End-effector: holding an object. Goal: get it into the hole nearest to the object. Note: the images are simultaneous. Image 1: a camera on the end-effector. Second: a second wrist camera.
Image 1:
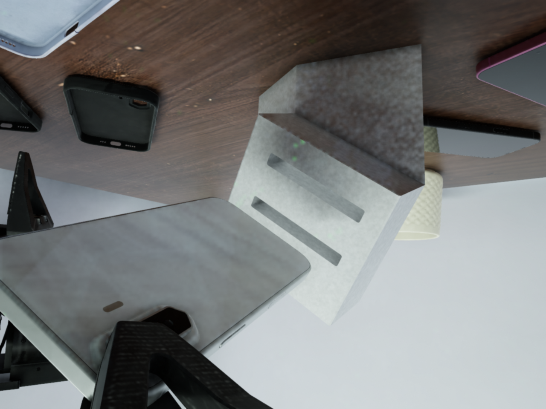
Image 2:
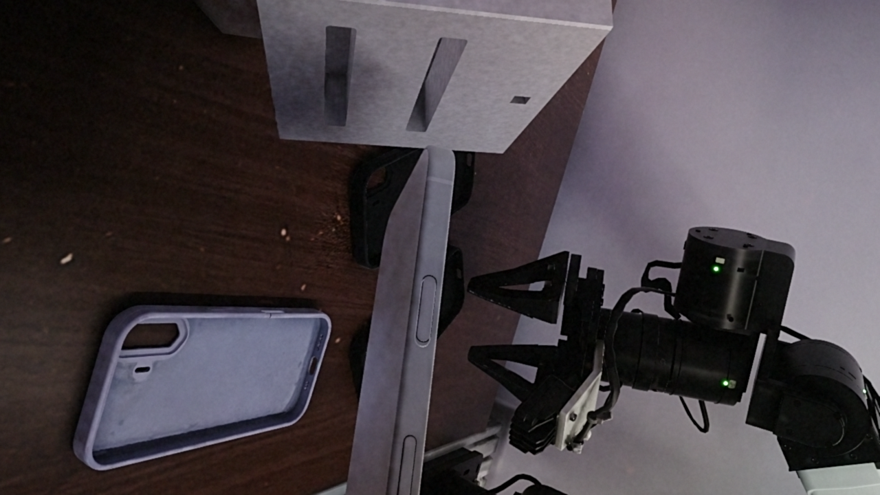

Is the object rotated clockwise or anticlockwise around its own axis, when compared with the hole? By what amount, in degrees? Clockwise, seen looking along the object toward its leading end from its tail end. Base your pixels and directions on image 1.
Clockwise, 4 deg

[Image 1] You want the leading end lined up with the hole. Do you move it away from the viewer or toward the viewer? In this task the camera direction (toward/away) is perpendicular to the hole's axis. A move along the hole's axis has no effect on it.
Away

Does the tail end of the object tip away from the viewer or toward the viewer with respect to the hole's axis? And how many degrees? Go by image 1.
Toward, 12 deg

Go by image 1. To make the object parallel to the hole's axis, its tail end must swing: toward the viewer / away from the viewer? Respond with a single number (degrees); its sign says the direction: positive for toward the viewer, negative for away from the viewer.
-12
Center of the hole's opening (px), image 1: (293, 229)
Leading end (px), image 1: (264, 233)
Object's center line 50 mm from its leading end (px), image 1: (219, 252)
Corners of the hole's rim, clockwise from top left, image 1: (254, 195), (342, 255), (336, 267), (250, 205)
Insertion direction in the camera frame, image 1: [0.58, -0.17, 0.80]
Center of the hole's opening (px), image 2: (431, 92)
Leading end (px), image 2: (417, 183)
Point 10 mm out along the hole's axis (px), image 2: (431, 119)
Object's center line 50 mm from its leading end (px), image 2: (398, 326)
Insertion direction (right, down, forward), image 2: [-0.01, -0.98, 0.19]
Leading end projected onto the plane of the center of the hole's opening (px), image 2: (417, 94)
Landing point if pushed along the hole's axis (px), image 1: (294, 221)
